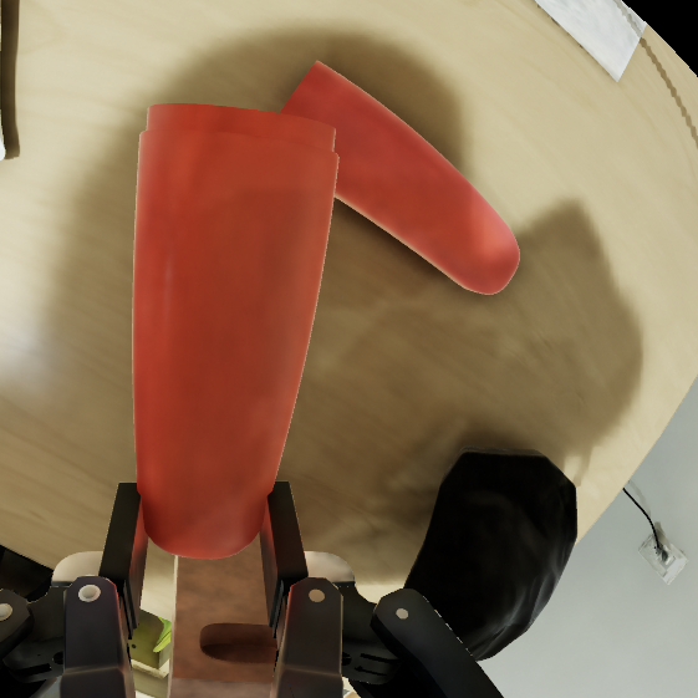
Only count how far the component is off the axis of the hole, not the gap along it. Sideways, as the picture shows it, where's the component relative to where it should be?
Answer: Too far left
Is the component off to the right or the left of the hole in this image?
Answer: The left
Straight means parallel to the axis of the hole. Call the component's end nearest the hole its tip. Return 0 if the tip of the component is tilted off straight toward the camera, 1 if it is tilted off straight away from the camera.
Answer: 1
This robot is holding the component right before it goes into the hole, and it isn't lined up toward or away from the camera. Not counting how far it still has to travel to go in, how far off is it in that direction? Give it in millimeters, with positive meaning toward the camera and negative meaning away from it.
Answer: -7 mm
